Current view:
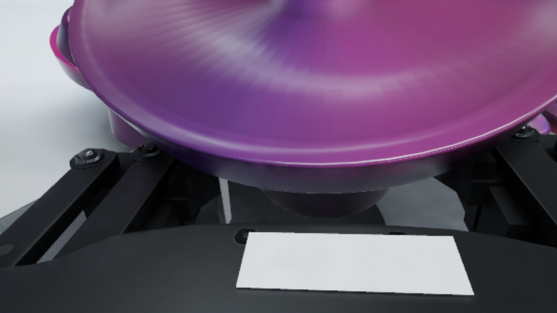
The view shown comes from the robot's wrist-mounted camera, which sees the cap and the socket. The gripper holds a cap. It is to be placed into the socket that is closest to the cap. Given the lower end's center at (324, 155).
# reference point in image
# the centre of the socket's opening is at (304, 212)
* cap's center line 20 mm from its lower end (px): (324, 94)
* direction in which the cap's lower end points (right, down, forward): [0.07, 0.61, 0.79]
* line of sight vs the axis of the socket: 48°
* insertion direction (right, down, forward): [-0.21, 0.77, 0.60]
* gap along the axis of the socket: 19.4 mm
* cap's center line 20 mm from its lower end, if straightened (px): (348, 82)
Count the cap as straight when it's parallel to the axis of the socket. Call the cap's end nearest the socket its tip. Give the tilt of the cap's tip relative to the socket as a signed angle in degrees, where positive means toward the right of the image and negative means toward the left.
+12°
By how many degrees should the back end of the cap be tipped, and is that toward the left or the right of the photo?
12°, toward the right.
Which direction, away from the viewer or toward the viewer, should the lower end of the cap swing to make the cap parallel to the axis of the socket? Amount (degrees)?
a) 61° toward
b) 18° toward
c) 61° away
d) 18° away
b
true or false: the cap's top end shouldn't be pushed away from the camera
false
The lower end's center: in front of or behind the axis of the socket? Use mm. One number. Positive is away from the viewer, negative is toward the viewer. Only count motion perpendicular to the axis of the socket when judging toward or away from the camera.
0.5
